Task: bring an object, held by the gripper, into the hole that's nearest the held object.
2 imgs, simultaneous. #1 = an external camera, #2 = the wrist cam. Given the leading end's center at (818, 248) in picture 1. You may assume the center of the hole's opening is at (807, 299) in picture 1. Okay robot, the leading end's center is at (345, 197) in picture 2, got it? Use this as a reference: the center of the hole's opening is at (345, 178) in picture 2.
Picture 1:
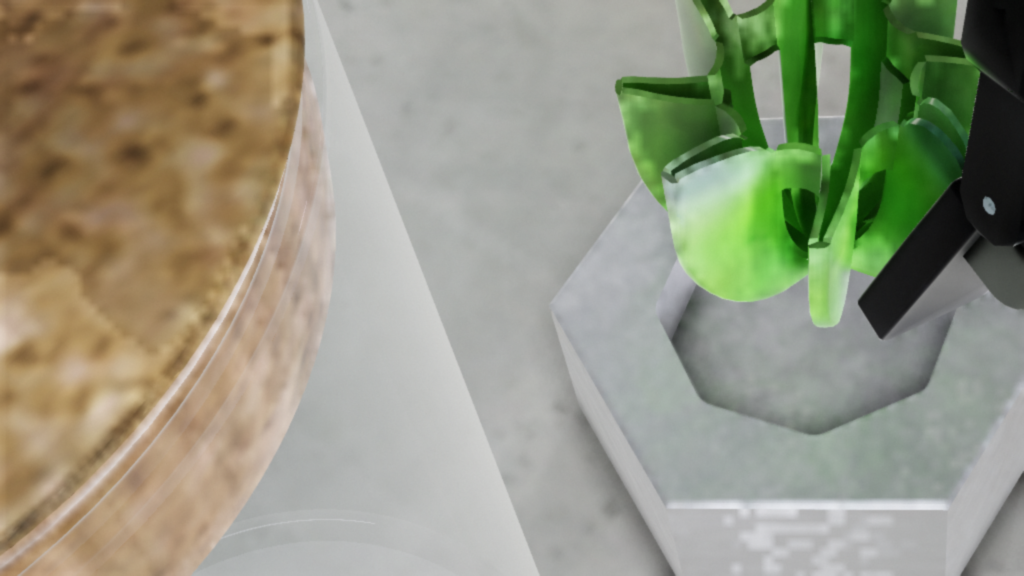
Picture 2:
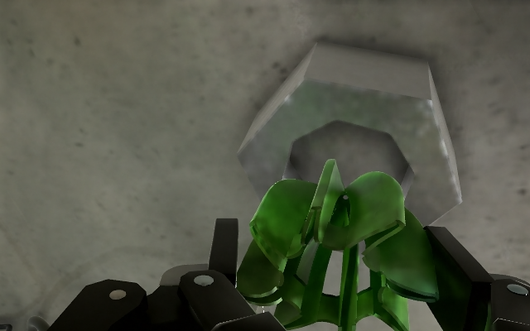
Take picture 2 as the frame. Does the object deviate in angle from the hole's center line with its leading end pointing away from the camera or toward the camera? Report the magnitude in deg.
Away, 2°
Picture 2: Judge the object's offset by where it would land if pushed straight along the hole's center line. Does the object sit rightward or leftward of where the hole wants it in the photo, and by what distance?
Rightward, 1.0 mm
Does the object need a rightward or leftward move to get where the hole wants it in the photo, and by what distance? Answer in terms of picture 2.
Leftward, 1.0 mm
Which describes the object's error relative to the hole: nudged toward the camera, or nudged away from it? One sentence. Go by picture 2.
It's nudged toward the camera.
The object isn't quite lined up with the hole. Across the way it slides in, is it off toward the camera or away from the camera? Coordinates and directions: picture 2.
toward
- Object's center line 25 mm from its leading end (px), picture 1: (817, 159)
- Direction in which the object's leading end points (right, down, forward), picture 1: [0.14, 0.54, 0.83]
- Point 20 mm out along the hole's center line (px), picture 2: (340, 208)
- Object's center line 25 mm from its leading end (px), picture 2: (338, 239)
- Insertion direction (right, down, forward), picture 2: [0.22, -0.54, 0.82]
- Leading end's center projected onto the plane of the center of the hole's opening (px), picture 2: (349, 173)
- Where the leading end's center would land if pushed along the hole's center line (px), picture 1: (822, 297)
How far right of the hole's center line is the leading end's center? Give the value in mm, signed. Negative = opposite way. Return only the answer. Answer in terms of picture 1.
2.6
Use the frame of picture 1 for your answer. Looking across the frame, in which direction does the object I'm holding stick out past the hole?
To the right.
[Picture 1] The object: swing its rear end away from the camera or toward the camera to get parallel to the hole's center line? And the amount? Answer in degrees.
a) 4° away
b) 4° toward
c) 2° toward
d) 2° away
c
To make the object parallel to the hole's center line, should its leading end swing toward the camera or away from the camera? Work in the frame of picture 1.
Away
